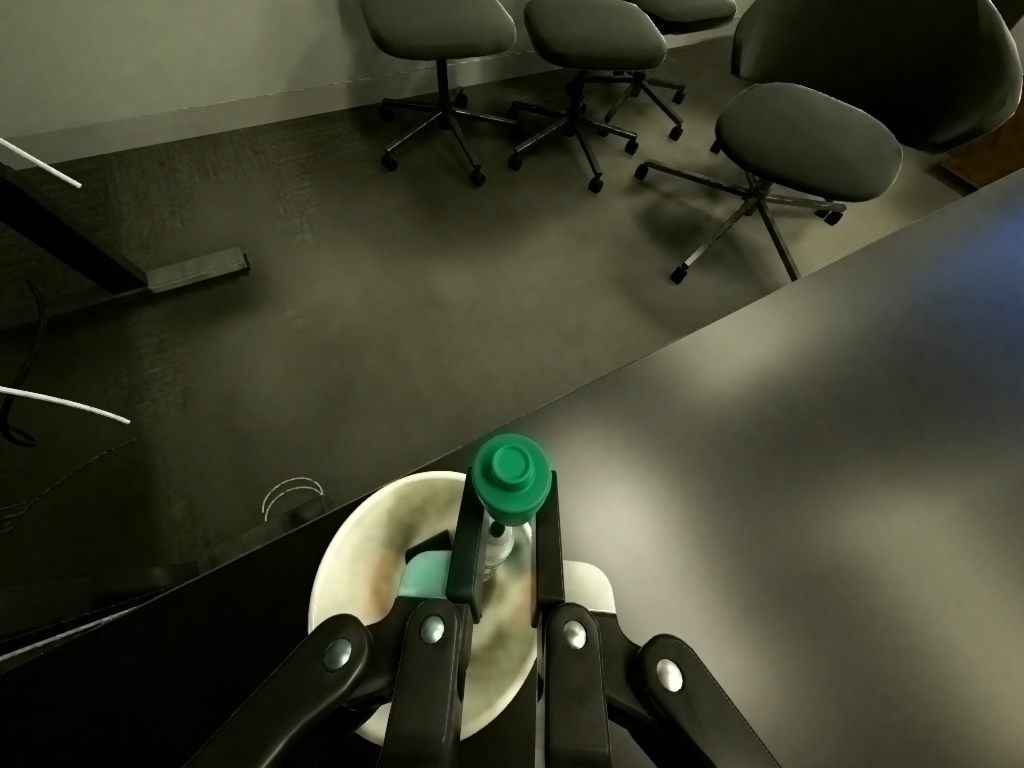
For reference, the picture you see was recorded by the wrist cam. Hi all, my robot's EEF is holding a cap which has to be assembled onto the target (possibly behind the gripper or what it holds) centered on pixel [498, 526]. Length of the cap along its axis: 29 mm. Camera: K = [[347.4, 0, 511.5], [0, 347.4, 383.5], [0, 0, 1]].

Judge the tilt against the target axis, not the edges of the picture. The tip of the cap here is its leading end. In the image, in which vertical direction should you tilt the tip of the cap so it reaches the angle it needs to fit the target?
Up
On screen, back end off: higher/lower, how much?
Higher, 7°
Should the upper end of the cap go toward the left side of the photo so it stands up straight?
No
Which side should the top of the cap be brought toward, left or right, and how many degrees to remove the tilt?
Right, 4°
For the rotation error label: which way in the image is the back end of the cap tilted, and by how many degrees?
Left, 4°
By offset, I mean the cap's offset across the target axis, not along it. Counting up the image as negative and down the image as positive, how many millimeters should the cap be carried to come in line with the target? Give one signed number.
+6.3 mm
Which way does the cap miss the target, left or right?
right
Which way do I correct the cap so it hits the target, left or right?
left
